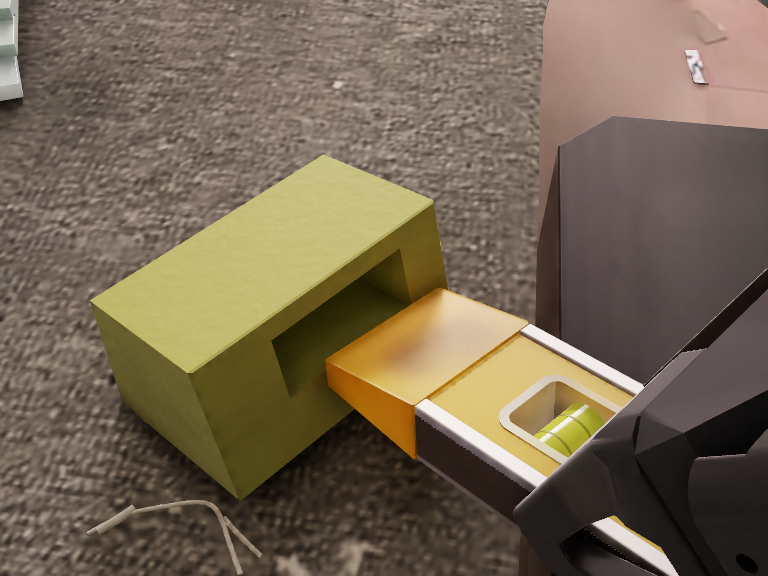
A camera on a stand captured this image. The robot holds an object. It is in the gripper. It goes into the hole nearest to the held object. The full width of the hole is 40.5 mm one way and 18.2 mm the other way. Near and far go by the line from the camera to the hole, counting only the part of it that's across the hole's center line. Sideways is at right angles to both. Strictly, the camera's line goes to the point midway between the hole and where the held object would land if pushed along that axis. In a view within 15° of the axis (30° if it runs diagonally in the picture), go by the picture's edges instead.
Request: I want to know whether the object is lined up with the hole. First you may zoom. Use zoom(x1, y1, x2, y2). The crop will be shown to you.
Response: zoom(200, 110, 640, 550)
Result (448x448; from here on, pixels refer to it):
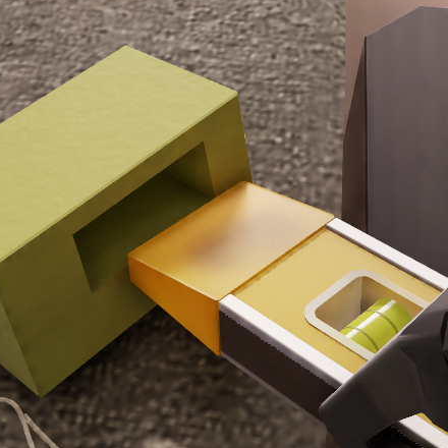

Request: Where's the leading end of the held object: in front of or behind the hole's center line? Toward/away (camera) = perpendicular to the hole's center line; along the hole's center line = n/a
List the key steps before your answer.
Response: Leading end at (187, 227), hole at (148, 215)
Gap along the axis ≈ 0.6 mm
Pushed straight in, it lands at (186, 227)
Its miss has a component of 38.2 px away from the viewer
Scale that way ≈ 2.68 px/mm
Offset = 38.2 / 2.68 = 14.3 mm
Final answer: behind

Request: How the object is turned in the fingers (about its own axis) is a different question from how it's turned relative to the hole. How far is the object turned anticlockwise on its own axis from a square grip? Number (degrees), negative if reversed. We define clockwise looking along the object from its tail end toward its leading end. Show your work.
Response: Across its leading end, its midline runs from (127, 266) to (243, 192)
Square in the fingers, that would run from (128, 272) to (242, 186)
So it's rolled about 5° clockwise
Final answer: -5

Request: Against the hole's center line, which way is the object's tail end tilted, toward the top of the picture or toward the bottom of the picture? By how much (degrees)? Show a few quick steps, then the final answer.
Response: Leading end at (187, 227)
50 mm back along its center line: (349, 328)
If it were straight, that would be at (348, 318)
The difference has a component of 8.0 px toward the bottom of the picture
At about 4.71 px/mm, that's 8.0 / 4.71 = 1.7 mm
Its tail end leans asin(1.7 / 50) = 2° that way, so its leading end points toward the top of the picture
Final answer: down, 2 degrees

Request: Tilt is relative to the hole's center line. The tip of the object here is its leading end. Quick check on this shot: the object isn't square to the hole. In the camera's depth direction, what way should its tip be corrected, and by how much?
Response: Away from the camera, 3°

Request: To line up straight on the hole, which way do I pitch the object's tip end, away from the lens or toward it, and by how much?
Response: Away from the lens, 3°

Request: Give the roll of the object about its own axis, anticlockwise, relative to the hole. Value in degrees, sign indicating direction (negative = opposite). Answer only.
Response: -6
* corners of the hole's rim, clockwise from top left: (72, 234), (203, 140), (215, 199), (91, 293)
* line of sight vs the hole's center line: 49 degrees
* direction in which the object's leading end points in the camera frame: [-0.69, -0.40, 0.60]
